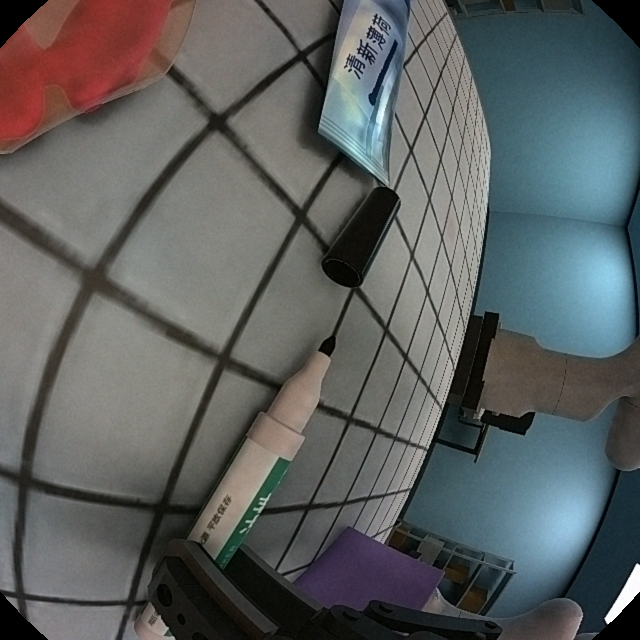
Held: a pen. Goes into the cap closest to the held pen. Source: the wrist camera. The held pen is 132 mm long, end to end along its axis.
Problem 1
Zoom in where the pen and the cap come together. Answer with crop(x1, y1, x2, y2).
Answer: crop(230, 250, 440, 460)
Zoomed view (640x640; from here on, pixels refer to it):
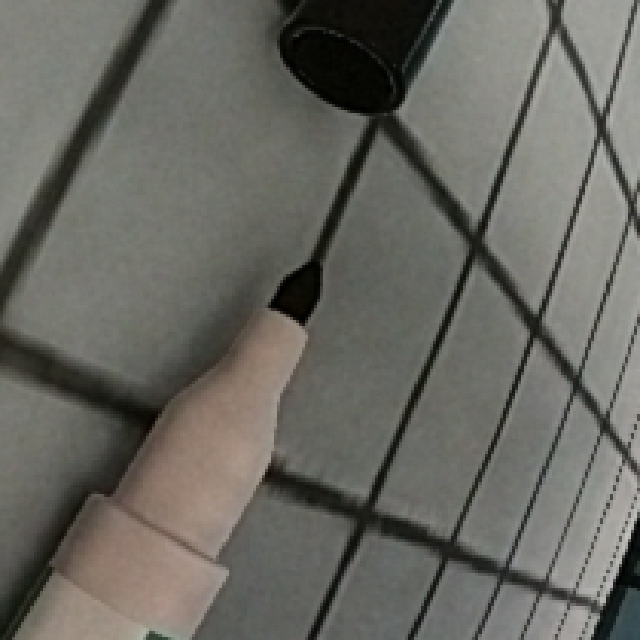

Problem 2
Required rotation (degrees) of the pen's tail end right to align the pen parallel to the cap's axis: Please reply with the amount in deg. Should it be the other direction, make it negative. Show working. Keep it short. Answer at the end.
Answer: Leading end at [316, 264]
30 mm back along its center line: [168, 519]
If it were straight, that would be at [172, 521]
The difference has a component of 4.9 px left
At about 10.43 px/mm, that's 4.9 / 10.43 = 0.5 mm
Its tail end leans asin(0.5 / 30) = 1° that way, so its leading end points right
=> 1

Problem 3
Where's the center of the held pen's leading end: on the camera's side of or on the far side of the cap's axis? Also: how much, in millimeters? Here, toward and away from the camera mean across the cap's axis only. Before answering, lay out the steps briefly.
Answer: Leading end at [316, 264], cap at [339, 71]
Gap along the axis ≈ 17.6 mm
Pushed straight in, it lands at [386, 133]
Its miss has a component of 30.4 px away from the camera
Scale that way ≈ 4.65 px/mm
Offset = 30.4 / 4.65 = 6.5 mm
=> Far side, 6.5 mm

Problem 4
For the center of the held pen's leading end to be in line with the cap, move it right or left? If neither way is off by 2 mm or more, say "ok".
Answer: Left

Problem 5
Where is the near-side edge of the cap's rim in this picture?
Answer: [352, 43]

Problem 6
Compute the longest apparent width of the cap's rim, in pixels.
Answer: 113 px

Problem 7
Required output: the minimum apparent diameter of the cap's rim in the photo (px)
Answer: 59 px

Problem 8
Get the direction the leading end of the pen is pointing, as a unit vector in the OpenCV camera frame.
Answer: [0.48, -0.80, 0.35]

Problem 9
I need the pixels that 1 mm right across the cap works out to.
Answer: 9.5

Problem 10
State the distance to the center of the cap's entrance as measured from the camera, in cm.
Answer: 9.3 cm
